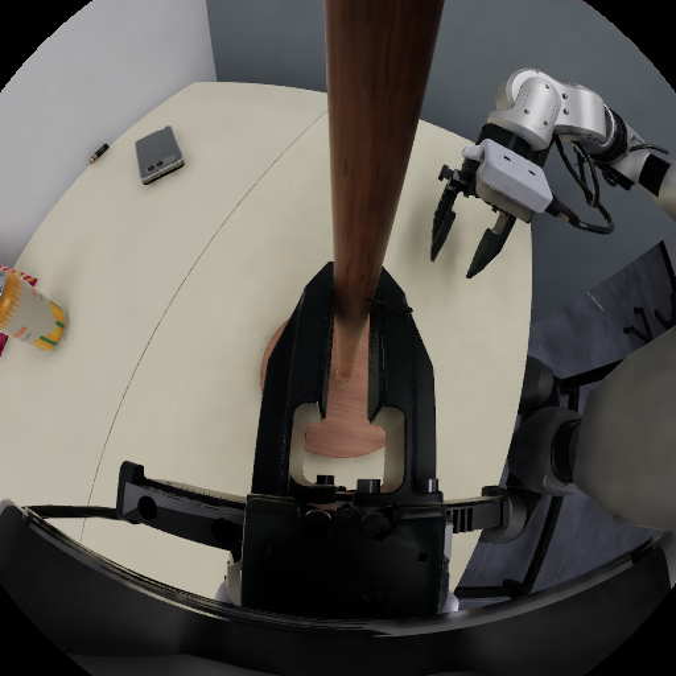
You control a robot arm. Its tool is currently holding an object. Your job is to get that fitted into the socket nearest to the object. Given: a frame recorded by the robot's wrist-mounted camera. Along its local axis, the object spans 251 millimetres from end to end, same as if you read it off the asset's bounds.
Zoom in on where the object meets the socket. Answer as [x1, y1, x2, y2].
[270, 310, 410, 450]
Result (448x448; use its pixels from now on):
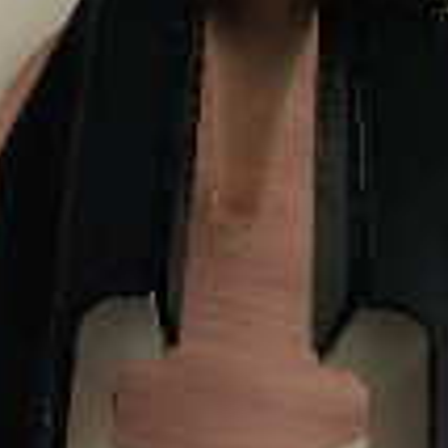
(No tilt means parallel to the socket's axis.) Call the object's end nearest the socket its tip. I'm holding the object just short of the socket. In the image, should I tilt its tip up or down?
Down
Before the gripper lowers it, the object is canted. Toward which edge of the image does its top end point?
Left
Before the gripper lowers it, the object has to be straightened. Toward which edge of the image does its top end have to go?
Right
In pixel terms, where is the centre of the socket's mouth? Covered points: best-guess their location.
[232, 208]
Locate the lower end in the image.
[241, 194]
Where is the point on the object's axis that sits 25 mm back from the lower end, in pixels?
[243, 177]
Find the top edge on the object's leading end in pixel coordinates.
[240, 170]
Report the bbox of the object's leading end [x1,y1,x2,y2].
[217, 170, 264, 217]
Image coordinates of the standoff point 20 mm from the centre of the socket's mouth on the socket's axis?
[241, 193]
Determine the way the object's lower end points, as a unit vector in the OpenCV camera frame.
[0.01, 0.26, 0.96]
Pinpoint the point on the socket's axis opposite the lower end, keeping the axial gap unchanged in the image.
[241, 193]
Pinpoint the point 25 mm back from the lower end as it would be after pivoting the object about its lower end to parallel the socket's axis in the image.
[253, 172]
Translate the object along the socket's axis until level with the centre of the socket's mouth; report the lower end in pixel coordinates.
[232, 208]
